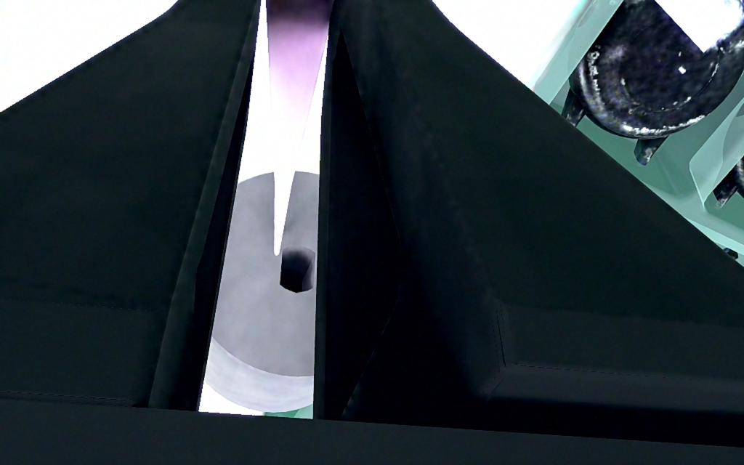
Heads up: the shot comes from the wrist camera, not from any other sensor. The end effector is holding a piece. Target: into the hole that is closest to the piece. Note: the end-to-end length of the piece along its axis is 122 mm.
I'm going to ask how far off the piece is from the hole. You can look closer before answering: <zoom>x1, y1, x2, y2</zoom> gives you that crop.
<zoom>160, 120, 370, 330</zoom>
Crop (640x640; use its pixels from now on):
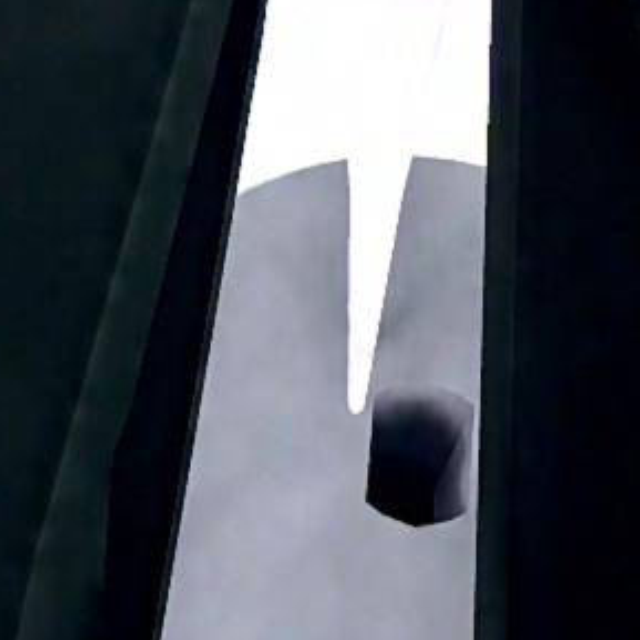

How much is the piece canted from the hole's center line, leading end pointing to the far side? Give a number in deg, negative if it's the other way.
-11

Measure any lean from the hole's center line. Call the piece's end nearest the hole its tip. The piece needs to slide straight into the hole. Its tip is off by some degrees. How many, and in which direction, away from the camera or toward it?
11 degrees, toward the camera.

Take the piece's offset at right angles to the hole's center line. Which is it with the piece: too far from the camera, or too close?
Too far from the camera, 3.2 mm.

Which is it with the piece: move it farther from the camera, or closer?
Move it closer to the camera, 3.2 mm.
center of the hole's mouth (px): (420, 453)
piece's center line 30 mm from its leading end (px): (386, 77)
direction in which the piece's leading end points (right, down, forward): [-0.15, 0.57, 0.81]
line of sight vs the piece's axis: 34°
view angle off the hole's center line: 20°
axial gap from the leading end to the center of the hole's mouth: 0.9 mm
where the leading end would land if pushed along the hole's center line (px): (356, 380)
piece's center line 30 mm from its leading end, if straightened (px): (422, 183)
